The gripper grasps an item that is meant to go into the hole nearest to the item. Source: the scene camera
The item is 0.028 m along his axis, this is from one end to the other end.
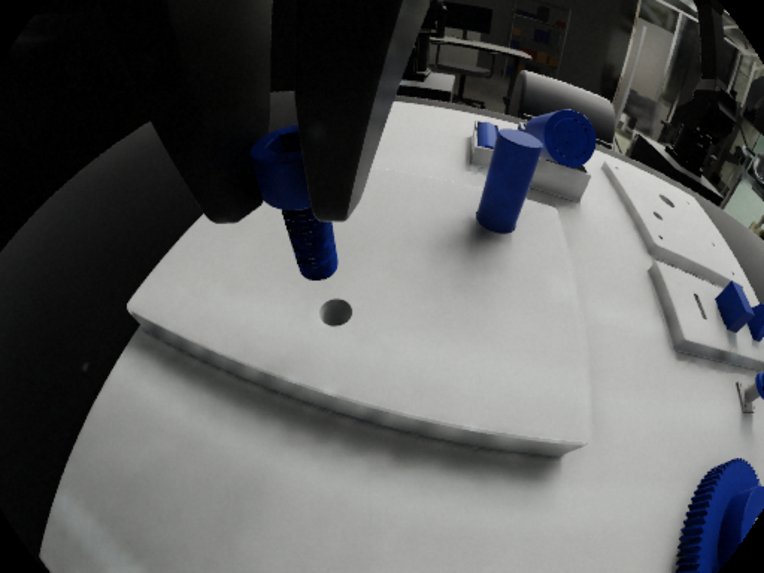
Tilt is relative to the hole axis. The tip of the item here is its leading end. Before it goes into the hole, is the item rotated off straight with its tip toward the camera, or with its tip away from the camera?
It's rotated with its tip away from the camera.
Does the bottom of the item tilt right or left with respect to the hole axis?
Right
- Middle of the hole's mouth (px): (335, 312)
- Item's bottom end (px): (319, 266)
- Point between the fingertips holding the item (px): (297, 210)
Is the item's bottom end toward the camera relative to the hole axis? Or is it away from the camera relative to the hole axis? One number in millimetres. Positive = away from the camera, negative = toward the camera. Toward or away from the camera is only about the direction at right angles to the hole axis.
-5
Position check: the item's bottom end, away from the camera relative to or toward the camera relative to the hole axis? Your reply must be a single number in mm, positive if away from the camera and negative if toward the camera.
-5
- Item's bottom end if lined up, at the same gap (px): (325, 248)
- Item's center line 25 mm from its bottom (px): (295, 160)
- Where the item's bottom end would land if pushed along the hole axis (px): (331, 328)
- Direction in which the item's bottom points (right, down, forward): [-0.01, 0.58, 0.82]
